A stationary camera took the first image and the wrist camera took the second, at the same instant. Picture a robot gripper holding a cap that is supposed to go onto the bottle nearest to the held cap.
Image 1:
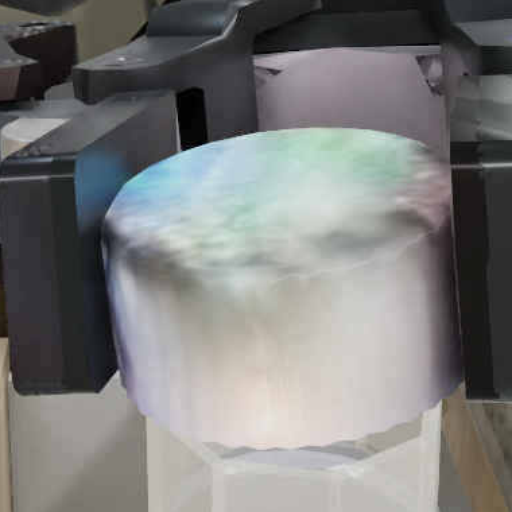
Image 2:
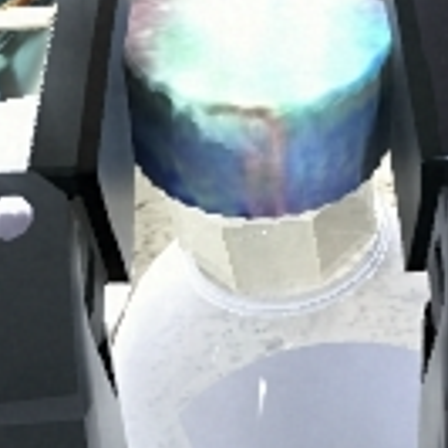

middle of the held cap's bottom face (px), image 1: (299, 348)
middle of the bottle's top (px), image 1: (296, 394)
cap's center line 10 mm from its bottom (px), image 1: (287, 250)
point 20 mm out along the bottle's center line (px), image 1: (297, 195)
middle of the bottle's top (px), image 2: (266, 149)
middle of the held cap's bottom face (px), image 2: (259, 126)
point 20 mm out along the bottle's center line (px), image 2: (243, 25)
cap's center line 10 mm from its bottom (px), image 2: (257, 63)
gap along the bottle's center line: 0.0045 m
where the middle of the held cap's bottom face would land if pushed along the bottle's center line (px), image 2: (264, 151)
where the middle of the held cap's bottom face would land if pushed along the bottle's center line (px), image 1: (299, 392)
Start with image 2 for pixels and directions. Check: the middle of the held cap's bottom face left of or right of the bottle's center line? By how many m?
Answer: 0.0003 m left
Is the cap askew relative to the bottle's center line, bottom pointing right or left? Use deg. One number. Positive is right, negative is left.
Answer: -6.8
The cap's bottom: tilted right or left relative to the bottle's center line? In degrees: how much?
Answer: 6.8° left
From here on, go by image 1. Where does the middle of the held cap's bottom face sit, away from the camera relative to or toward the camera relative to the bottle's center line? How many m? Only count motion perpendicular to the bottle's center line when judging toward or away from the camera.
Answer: 0.0004 m away
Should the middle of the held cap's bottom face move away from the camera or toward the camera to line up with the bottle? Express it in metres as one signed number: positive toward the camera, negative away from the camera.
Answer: 0.0004
